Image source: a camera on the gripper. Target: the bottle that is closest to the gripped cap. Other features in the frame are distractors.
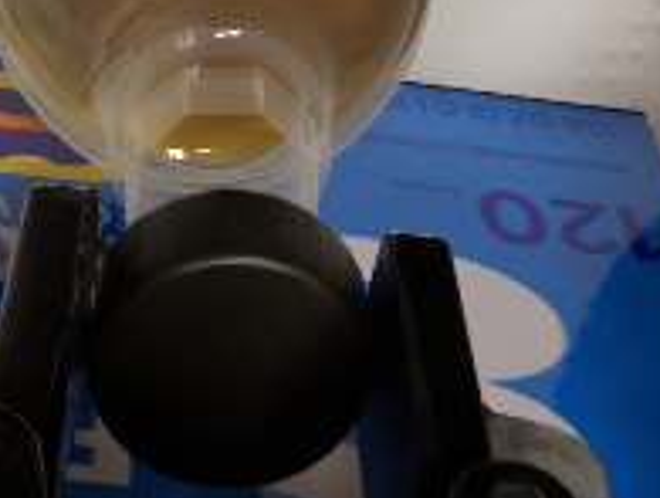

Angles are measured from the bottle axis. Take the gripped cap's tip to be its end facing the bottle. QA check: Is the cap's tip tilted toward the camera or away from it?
The tip is tilted 4° away from the camera.
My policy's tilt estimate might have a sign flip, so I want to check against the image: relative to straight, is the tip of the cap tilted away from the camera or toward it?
The tip is tilted away from the camera.
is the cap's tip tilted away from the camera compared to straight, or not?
yes
